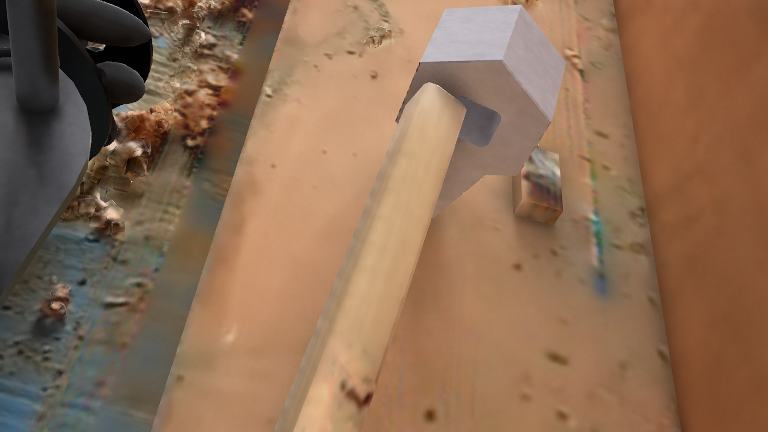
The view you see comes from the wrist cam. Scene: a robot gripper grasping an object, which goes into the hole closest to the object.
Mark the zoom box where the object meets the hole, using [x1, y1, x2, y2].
[310, 20, 550, 260]
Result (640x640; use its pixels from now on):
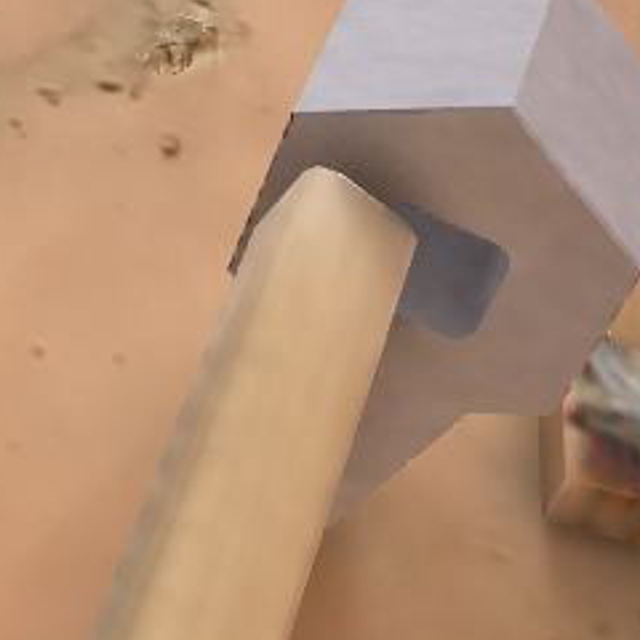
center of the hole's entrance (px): [427, 272]
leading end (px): [337, 229]
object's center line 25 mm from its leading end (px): [301, 328]
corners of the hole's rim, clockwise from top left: [385, 194], [518, 253], [467, 346], [340, 289]
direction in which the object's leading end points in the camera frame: [0.24, -0.64, 0.73]
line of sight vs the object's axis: 34 degrees
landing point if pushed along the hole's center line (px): [347, 206]
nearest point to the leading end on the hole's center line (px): [418, 295]
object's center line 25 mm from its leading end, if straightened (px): [291, 337]
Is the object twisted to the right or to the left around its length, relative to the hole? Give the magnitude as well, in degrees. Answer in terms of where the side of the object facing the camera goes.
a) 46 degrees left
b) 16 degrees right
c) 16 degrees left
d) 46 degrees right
b
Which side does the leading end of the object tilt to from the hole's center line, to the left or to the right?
left
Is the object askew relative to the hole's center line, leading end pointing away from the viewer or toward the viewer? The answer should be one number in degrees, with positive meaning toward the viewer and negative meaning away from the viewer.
-4
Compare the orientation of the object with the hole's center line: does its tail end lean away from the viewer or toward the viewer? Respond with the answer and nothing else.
toward
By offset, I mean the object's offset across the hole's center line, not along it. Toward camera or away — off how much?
6 mm toward the camera.
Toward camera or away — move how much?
6 mm away from the camera.
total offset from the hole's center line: 15 mm
